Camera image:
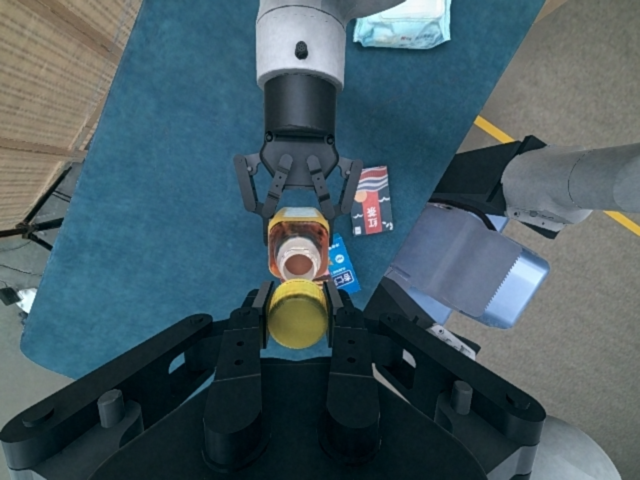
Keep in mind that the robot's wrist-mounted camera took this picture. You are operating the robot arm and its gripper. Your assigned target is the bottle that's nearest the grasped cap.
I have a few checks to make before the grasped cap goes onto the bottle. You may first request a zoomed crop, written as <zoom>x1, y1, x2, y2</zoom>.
<zoom>210, 220, 350, 360</zoom>
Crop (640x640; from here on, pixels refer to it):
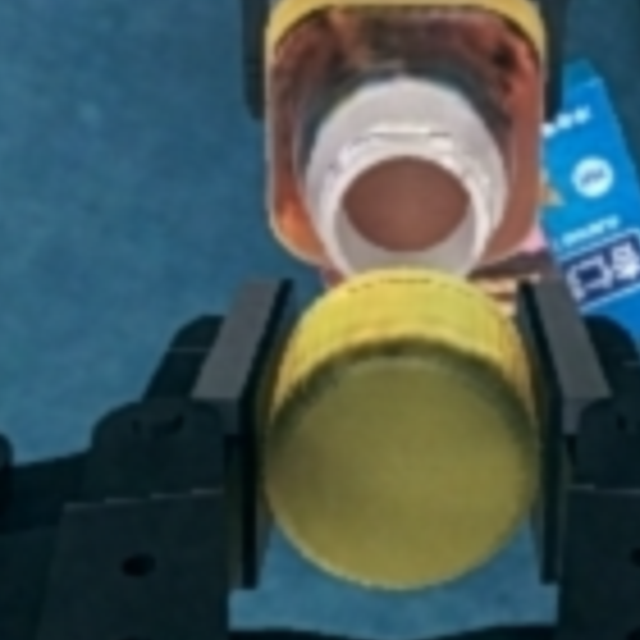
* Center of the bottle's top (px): [406, 224]
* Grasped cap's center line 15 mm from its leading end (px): [403, 444]
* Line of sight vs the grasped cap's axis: 30°
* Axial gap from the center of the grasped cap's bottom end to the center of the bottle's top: 32 mm
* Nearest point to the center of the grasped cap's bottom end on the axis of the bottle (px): [405, 305]
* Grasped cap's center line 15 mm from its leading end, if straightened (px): [404, 435]
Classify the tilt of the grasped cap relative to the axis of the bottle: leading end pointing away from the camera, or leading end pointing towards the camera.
Towards
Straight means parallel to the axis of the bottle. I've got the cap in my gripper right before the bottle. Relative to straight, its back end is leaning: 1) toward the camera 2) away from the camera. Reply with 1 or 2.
2
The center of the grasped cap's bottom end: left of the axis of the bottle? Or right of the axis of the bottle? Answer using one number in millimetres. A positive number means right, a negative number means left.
0
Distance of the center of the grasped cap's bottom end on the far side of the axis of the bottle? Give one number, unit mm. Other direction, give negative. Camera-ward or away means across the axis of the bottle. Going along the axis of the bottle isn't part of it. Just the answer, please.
+10
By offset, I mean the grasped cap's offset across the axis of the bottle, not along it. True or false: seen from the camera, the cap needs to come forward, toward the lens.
True
